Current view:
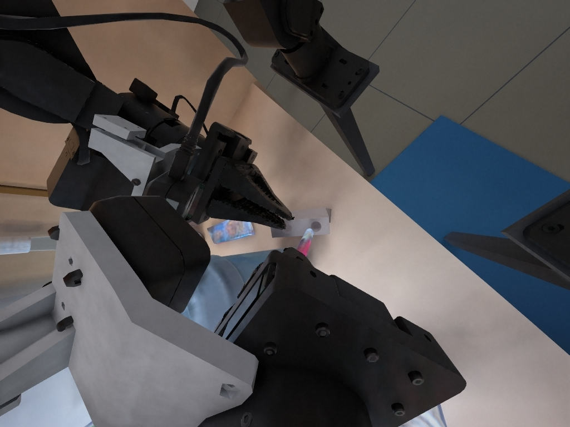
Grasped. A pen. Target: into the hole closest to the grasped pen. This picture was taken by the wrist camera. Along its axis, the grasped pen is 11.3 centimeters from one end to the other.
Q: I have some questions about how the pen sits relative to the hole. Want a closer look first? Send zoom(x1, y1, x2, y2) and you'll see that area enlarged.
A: zoom(270, 190, 370, 290)
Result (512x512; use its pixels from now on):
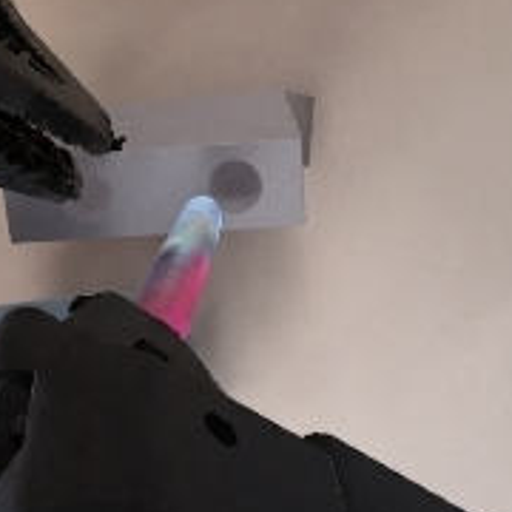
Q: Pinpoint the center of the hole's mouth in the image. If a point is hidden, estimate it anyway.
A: [235, 187]
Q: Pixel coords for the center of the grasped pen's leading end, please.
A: [207, 204]
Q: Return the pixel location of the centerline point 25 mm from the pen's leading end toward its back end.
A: [195, 235]
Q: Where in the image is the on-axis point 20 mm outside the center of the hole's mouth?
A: [240, 219]
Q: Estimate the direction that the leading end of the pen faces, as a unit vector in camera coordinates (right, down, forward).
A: [0.26, -0.21, 0.94]
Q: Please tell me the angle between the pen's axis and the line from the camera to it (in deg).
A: 19
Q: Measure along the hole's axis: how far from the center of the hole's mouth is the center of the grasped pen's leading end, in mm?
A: 0.7 mm
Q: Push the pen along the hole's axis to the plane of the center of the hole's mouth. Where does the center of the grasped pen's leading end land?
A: [207, 202]
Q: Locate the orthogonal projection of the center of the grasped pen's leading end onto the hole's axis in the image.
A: [235, 188]
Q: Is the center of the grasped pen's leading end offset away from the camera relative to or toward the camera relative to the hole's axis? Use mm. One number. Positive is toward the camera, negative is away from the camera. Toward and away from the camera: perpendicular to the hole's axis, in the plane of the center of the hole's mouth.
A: -3.7
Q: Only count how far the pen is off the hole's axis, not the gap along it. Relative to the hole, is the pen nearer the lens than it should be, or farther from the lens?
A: Farther
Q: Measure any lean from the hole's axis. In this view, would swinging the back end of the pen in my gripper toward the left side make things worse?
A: Yes
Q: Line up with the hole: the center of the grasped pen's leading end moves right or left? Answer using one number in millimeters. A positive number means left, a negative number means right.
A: -7.7
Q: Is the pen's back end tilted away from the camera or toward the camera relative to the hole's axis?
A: toward
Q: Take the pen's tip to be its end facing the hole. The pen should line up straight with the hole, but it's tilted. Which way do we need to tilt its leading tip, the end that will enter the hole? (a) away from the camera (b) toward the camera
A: b
